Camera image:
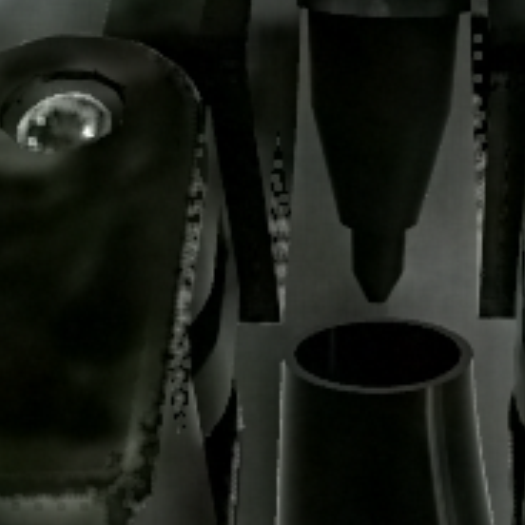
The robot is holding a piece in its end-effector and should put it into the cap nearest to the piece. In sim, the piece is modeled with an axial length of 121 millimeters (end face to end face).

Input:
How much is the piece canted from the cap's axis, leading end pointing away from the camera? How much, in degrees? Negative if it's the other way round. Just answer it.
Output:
1
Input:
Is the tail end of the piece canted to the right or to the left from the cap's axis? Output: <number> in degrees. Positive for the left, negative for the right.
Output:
-1
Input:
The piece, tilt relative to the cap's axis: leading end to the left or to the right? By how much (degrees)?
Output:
1 degree left
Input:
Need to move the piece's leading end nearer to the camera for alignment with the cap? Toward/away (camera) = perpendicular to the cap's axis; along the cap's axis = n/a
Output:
No
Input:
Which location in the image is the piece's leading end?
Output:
[377, 303]
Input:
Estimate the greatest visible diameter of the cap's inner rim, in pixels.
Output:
166
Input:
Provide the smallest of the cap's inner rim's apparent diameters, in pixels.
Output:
65
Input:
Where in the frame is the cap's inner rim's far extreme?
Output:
[378, 321]
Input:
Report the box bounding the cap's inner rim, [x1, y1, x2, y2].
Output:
[294, 322, 461, 387]
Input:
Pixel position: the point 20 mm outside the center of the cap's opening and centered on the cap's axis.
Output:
[379, 117]
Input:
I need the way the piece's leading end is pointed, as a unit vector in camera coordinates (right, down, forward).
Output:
[-0.04, 0.95, 0.31]
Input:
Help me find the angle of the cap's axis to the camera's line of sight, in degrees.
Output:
67
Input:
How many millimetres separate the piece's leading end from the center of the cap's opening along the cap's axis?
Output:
7.3 mm
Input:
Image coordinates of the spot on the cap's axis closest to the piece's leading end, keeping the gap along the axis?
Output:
[378, 269]
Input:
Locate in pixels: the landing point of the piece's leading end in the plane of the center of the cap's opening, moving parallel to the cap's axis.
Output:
[376, 391]
